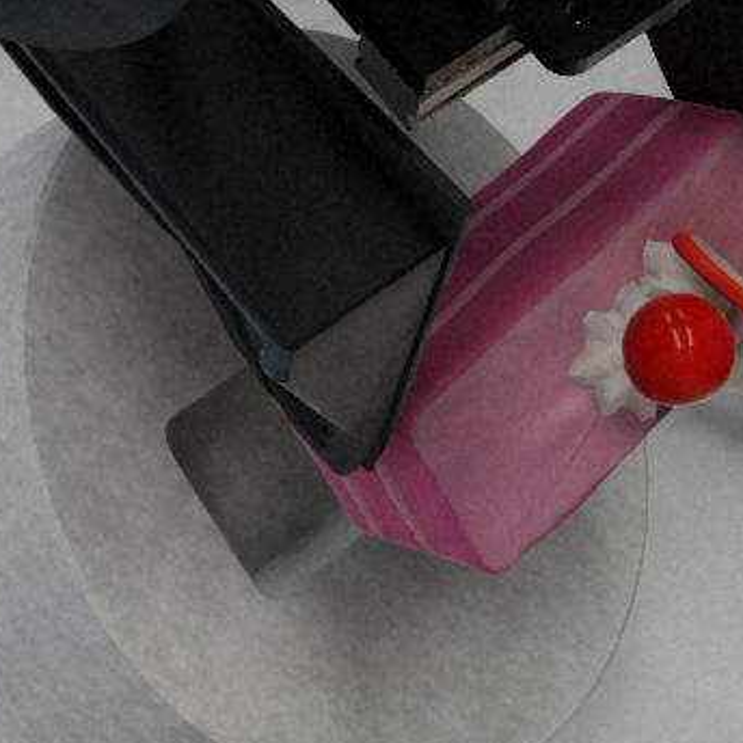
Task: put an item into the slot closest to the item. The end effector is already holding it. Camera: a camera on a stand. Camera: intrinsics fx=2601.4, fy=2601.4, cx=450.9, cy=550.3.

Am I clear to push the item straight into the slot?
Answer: Not yet. Swing the item's tail end 18 degrees toward the top of the picture and 13 degrees to the far side, pivoting on its leading end. Twist it 10 degrees clockwise, as seen from its tail end. Shift the item 7.3 mm toward the bottom of the picture and 5.3 mm to the far side. Then slide it straight in.
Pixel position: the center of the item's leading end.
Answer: (480, 303)
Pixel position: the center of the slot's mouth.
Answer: (363, 406)
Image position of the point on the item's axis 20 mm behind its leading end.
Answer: (568, 317)
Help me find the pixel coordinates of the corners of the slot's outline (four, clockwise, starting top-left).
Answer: (155, 429), (445, 215), (543, 383), (270, 613)
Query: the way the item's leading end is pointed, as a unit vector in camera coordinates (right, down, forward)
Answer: [-0.57, -0.17, 0.80]
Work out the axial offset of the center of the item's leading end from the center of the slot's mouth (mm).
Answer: 36.5
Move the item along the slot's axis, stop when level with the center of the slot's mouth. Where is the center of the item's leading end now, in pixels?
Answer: (320, 370)
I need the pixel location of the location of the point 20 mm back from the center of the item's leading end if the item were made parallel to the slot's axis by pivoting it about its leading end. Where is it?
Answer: (579, 261)
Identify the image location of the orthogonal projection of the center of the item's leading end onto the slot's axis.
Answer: (525, 342)
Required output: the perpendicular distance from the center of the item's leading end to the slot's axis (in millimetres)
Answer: 9.0
